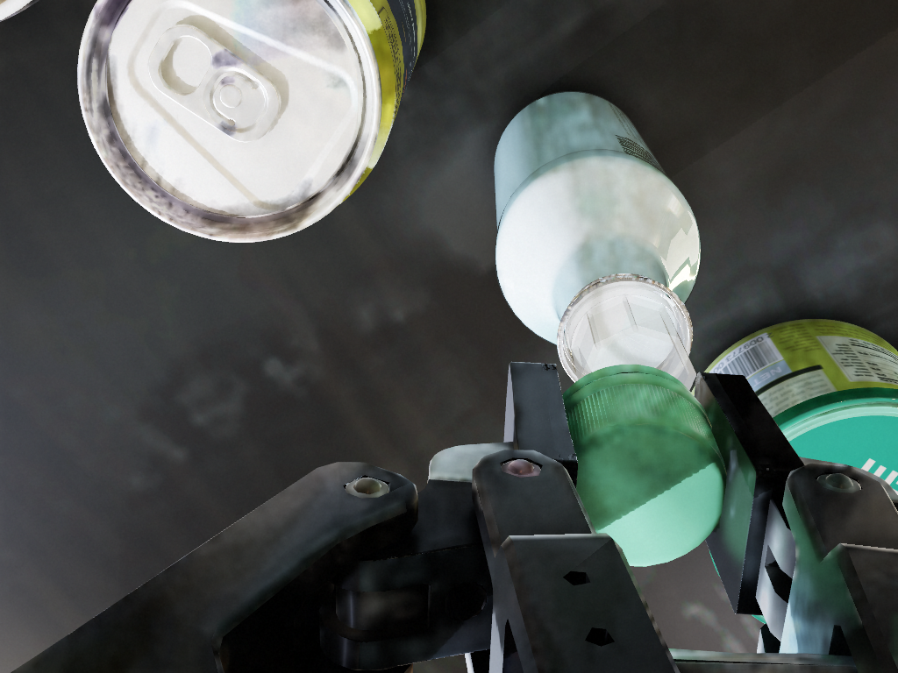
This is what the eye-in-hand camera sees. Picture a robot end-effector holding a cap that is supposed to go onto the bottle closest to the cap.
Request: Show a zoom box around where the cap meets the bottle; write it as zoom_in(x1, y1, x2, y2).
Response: zoom_in(420, 220, 760, 560)
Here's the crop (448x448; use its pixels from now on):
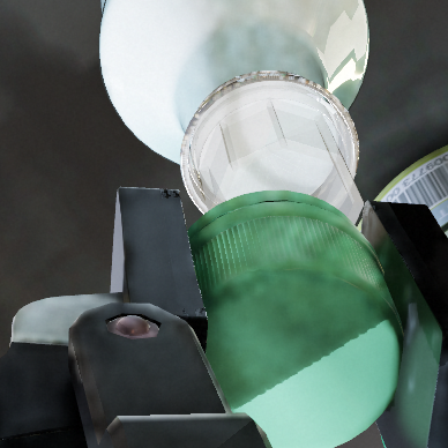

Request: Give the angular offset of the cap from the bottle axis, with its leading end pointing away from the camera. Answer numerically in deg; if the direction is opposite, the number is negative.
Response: 0

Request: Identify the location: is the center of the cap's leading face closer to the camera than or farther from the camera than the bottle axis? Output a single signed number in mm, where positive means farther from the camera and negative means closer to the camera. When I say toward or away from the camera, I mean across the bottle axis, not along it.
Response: -2.3

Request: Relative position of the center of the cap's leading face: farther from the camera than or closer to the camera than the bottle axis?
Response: Closer

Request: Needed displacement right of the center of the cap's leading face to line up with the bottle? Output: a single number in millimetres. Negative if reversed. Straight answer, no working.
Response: +4.6

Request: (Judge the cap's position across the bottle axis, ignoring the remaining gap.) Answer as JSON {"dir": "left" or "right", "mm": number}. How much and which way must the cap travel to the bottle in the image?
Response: {"dir": "right", "mm": 4.6}

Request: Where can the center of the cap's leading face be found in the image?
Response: (269, 282)

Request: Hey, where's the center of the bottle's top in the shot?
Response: (286, 209)

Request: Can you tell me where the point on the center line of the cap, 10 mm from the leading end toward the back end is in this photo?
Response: (281, 324)

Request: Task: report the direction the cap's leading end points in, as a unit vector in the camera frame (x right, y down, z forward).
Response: [0.02, -0.40, 0.92]

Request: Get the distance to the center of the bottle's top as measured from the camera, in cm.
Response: 18.9 cm

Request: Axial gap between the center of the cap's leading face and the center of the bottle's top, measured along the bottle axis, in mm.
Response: 22.1 mm

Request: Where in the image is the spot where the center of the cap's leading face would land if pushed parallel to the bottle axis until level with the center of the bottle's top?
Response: (248, 203)
